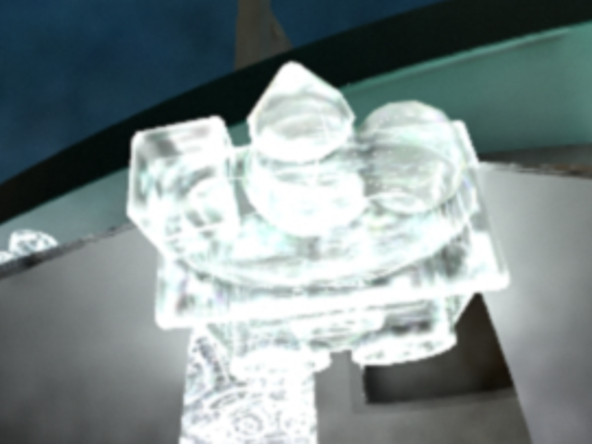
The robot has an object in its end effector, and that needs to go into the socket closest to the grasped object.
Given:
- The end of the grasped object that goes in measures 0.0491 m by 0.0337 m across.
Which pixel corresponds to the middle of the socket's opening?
(450, 331)
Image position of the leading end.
(336, 304)
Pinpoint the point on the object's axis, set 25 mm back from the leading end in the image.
(326, 264)
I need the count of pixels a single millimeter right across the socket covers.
3.5
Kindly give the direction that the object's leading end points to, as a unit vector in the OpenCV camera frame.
[0.17, 0.39, 0.90]
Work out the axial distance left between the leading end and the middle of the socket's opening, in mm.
24 mm
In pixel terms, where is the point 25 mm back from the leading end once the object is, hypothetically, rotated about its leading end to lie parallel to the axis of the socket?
(323, 258)
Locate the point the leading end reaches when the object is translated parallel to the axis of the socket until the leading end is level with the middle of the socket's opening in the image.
(345, 335)
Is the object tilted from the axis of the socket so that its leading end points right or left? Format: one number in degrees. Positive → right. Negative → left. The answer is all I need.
-2
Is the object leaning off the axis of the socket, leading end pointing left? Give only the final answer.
Yes
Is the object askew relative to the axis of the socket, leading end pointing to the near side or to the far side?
Far side
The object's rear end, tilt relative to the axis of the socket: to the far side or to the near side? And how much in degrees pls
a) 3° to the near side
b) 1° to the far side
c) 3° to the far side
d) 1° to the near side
a
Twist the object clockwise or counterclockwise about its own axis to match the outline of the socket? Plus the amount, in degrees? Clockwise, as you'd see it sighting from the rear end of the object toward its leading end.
Clockwise, 2°
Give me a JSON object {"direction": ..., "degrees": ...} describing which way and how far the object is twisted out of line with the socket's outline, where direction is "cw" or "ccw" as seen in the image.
{"direction": "ccw", "degrees": 2}
